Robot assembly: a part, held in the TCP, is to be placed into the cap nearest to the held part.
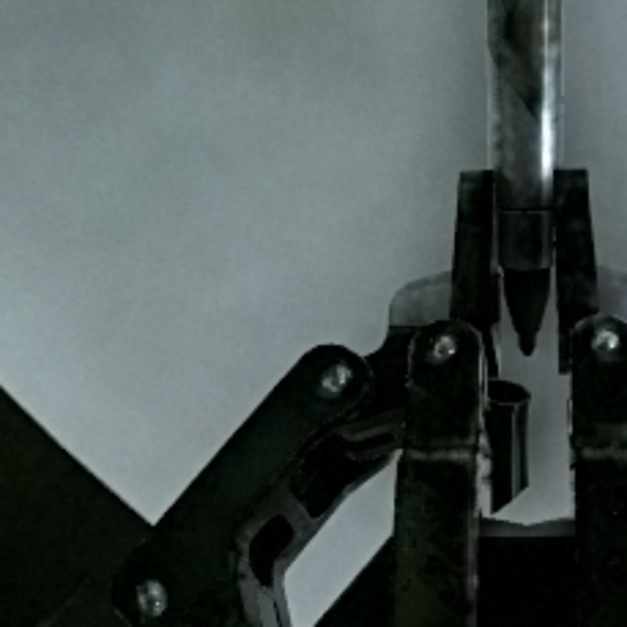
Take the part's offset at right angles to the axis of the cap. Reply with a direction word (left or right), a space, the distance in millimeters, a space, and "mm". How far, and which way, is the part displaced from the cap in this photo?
right 5 mm

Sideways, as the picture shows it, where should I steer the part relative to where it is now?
Further left

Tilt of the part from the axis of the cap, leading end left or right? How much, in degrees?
right, 11°

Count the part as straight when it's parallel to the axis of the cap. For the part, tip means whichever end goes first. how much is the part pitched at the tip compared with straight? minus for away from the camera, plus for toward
-7°

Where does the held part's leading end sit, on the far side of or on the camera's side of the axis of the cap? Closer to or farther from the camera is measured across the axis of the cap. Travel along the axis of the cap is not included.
camera's side

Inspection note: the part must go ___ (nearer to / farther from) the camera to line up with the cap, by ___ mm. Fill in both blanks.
Farther from, 12 mm

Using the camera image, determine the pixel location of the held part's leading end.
(527, 356)

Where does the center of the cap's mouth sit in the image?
(500, 391)

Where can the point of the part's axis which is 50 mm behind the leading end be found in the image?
(525, 138)

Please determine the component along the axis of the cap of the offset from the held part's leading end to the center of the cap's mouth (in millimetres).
15 mm

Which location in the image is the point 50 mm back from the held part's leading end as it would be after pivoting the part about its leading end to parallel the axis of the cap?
(570, 139)

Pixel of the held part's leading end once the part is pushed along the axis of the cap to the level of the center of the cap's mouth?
(515, 414)
